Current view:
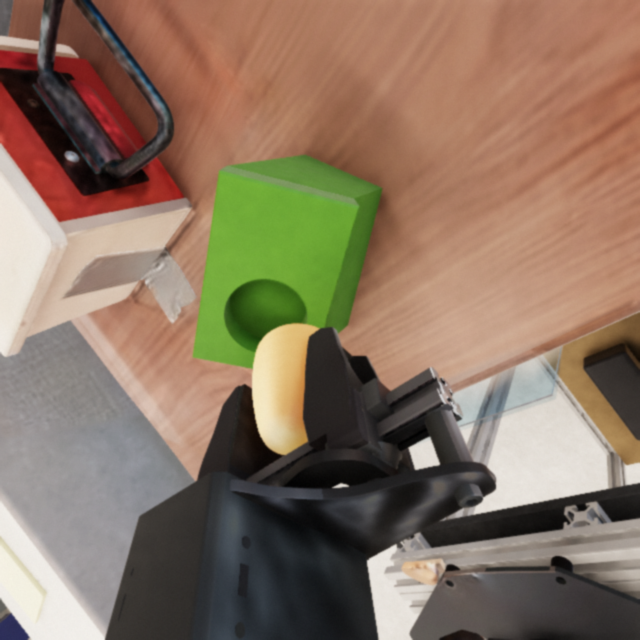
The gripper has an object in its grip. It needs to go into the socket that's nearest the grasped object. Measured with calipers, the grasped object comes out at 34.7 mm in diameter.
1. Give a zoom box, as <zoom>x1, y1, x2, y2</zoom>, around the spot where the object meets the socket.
<zoom>130, 210, 440, 520</zoom>
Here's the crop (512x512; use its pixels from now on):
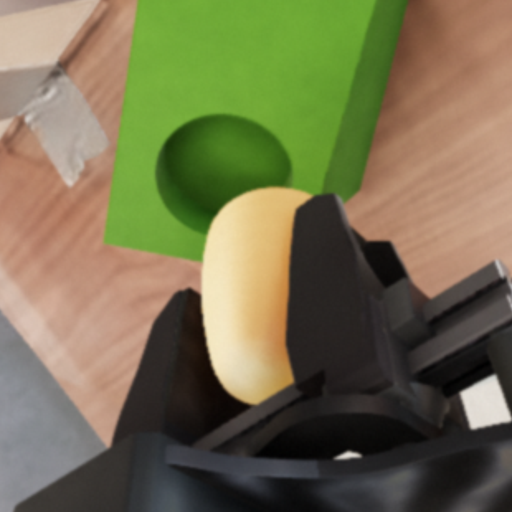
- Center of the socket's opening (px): (224, 178)
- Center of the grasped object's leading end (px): (281, 249)
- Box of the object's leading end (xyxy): [208, 185, 354, 307]
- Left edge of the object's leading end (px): (208, 239)
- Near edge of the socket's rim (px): (228, 113)
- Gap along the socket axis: 27 mm
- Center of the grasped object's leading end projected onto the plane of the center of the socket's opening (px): (281, 198)
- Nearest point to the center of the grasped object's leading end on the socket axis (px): (215, 227)

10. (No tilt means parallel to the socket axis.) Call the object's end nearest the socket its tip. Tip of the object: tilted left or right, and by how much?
Right by 6°

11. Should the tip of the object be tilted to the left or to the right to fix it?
The tip should be tilted to the left.

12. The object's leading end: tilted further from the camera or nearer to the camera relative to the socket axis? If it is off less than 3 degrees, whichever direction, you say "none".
Nearer

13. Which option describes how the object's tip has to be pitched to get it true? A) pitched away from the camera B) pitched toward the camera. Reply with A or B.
A

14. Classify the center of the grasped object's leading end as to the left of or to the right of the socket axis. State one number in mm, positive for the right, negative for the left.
+16

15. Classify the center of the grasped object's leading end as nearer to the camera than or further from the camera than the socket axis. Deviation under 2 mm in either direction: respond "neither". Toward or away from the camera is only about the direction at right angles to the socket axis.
Further

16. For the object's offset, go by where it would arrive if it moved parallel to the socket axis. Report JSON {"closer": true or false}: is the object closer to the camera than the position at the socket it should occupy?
{"closer": false}
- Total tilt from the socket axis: 7 degrees
